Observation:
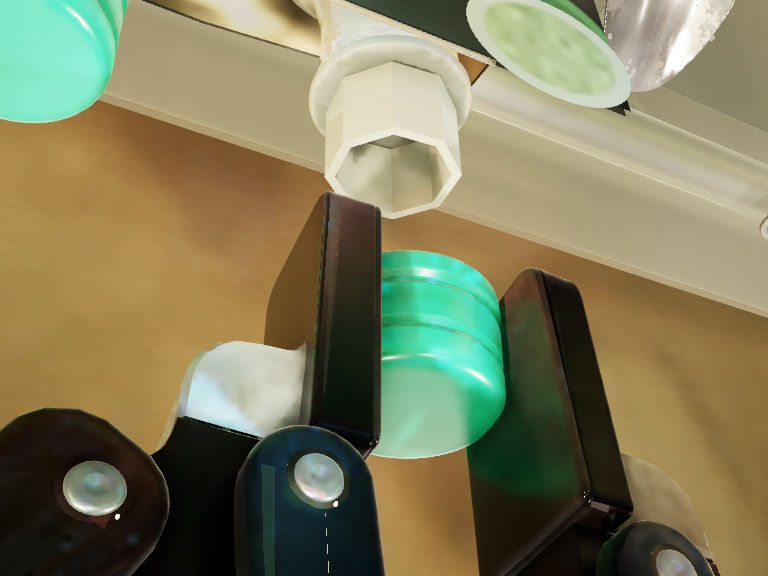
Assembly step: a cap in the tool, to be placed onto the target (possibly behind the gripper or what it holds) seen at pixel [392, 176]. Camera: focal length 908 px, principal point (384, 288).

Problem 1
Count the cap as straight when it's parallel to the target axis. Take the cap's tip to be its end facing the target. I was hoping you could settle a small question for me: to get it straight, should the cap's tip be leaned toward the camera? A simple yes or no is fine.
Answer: Yes

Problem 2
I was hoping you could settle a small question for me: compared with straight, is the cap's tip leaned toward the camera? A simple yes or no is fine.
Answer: No

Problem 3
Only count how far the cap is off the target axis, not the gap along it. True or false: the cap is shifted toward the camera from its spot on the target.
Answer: False

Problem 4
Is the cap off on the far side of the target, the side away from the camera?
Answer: Yes

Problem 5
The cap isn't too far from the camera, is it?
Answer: Yes, it is.

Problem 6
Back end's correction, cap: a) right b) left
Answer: a

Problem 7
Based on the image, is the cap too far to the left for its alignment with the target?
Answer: No
